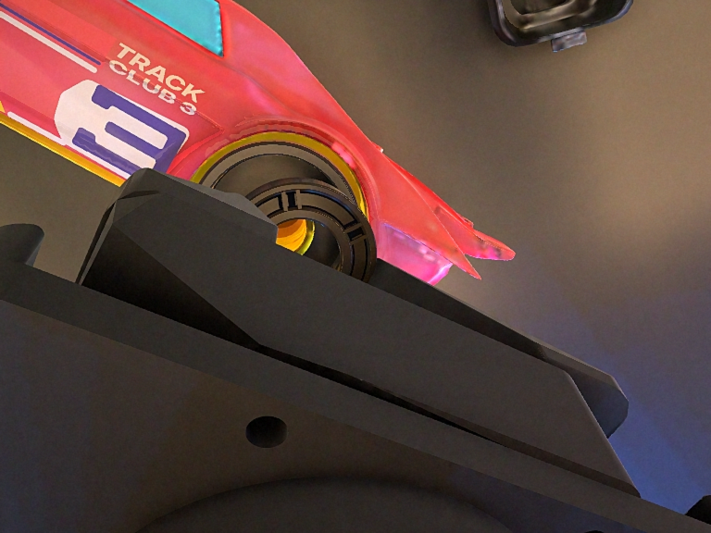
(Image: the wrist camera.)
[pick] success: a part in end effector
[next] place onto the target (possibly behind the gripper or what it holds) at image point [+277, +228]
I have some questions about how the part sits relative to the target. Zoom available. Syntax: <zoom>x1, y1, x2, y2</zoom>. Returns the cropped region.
<zoom>150, 140, 420, 410</zoom>
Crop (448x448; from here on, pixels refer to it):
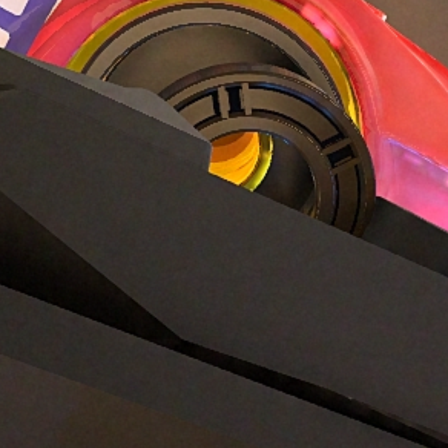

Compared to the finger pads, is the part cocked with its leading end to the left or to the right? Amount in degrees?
Unclear from this view: probably between 32 degrees left and 21 degrees right. I'd look again from closer, or from another side.

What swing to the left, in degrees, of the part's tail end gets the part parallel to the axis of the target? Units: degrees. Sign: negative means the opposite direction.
6

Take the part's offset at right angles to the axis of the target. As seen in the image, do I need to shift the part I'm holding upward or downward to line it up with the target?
upward

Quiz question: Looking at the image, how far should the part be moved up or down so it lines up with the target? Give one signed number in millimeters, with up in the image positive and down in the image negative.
+3.8 mm

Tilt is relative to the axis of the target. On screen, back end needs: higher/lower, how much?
Higher, 4°

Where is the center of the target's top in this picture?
(210,147)

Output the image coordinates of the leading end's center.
(241,184)

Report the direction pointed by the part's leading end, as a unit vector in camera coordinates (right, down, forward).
[-0.20, -0.31, 0.93]

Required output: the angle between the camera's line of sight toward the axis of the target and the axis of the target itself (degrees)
11

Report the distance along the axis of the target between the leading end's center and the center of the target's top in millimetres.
Unclear when looking along the axis: about 0 to 17 mm. A look from the side would settle it.
